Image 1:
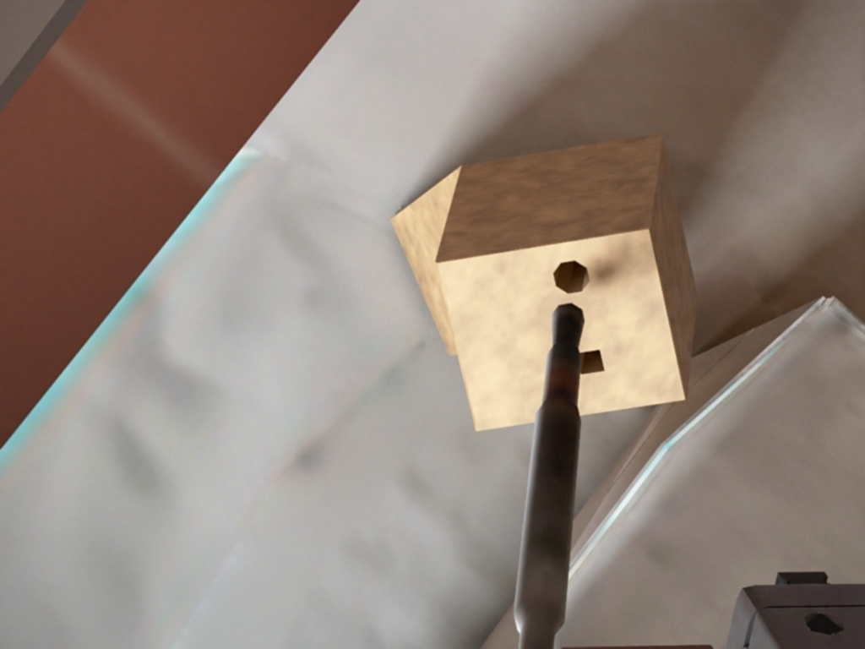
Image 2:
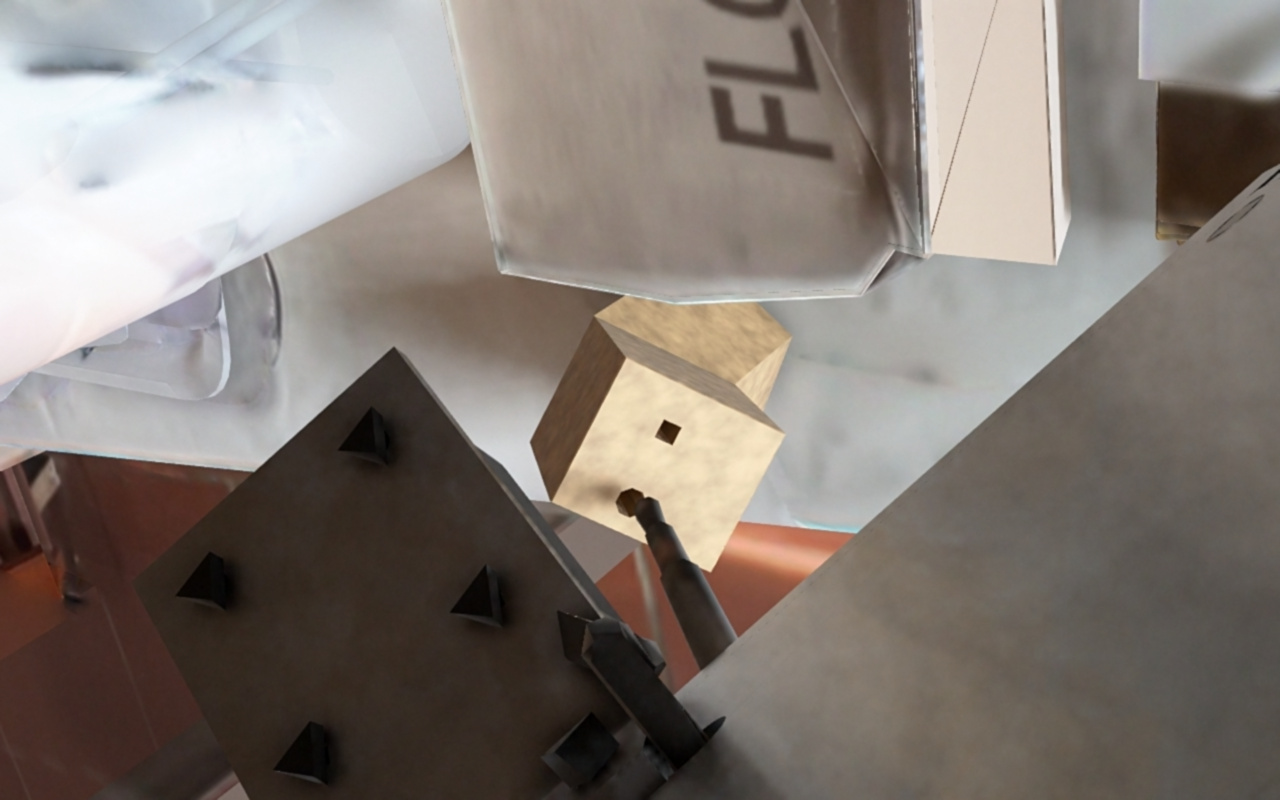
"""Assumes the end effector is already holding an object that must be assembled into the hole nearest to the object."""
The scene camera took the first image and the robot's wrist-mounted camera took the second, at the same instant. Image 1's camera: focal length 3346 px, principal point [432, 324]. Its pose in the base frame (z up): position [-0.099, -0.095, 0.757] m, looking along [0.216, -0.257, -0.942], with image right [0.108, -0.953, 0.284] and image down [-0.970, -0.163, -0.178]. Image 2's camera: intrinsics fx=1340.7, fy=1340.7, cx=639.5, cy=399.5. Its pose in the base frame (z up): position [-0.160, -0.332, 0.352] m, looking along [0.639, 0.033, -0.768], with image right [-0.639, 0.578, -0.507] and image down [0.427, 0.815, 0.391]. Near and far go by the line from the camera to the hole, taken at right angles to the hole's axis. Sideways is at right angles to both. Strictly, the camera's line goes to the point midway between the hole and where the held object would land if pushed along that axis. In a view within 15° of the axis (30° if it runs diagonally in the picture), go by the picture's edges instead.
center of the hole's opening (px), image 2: [630, 502]
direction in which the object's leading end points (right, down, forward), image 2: [-0.15, -0.23, 0.96]
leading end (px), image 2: [646, 508]
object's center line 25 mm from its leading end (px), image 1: [563, 368]
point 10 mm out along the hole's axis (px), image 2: [637, 516]
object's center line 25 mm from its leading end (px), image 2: [663, 543]
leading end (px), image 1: [568, 315]
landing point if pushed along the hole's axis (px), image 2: [637, 492]
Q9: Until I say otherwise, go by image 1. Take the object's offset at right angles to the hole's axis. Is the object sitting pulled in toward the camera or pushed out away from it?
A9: Pushed out away from the camera, 3 mm.
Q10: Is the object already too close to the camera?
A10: No
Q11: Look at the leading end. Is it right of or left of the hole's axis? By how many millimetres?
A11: 1 mm right
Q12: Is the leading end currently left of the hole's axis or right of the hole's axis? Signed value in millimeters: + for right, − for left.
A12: +1
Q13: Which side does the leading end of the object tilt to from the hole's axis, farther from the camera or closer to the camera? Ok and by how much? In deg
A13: 0.5° farther
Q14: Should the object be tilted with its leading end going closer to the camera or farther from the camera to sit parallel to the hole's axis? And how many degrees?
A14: 0.5° closer
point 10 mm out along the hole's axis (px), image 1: [567, 296]
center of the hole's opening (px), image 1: [571, 277]
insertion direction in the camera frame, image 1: [0.11, -0.42, 0.90]
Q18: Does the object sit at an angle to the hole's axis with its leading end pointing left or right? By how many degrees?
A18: 1.9° left
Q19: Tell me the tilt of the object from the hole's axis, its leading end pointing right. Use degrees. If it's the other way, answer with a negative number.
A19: -1.9
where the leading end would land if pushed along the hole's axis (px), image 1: [572, 290]
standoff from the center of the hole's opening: 13 mm
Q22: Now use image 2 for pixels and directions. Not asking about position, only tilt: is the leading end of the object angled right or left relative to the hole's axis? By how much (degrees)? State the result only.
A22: 0.9° right
